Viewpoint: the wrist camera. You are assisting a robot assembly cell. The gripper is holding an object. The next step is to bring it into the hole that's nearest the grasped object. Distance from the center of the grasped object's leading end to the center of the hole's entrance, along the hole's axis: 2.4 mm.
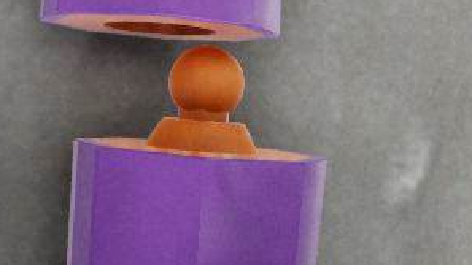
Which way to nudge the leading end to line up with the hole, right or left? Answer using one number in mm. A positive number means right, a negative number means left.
-7.5
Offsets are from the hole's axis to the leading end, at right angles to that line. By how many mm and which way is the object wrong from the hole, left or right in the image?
7.5 mm right
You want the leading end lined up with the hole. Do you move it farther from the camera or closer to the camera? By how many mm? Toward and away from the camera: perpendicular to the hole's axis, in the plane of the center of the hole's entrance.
Hard to tell from this view: somewhere between 4.0 mm closer and 8.0 mm farther. A closer look or another angle would help.
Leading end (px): (209, 45)
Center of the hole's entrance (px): (160, 28)
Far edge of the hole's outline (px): (161, 32)
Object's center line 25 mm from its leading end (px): (195, 218)
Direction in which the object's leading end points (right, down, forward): [0.08, -0.99, 0.08]
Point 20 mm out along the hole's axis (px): (150, 159)
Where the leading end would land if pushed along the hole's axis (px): (210, 29)
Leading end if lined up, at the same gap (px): (159, 44)
